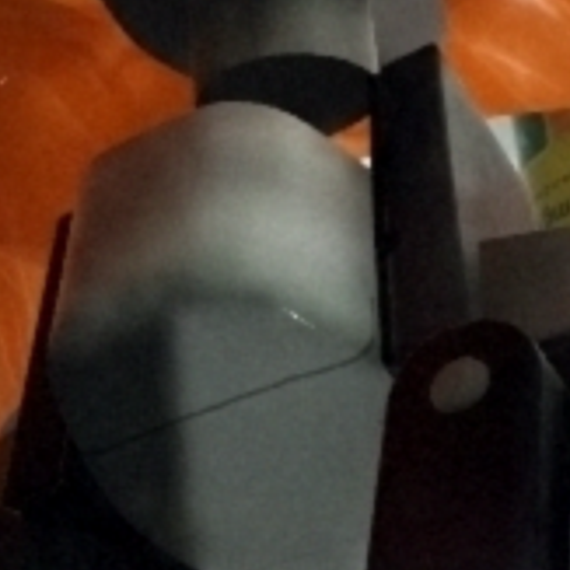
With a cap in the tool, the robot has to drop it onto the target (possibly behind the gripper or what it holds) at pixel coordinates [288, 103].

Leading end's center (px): (286, 294)
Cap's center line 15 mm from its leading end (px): (283, 418)
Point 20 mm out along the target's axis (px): (308, 296)
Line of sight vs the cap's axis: 45 degrees
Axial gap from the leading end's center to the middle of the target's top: 18.1 mm
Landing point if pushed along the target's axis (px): (269, 124)

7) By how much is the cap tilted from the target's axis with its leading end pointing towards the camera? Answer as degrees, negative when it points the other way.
-24

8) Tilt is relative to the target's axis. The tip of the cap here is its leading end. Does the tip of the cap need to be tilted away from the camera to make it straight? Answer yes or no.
no

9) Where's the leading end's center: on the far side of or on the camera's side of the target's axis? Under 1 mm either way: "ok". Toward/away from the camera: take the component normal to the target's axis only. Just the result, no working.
Far side

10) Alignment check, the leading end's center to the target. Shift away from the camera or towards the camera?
Towards

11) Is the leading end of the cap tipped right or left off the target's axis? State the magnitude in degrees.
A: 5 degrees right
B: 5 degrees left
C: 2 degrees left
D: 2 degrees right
A

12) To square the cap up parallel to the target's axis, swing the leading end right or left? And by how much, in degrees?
5 degrees left
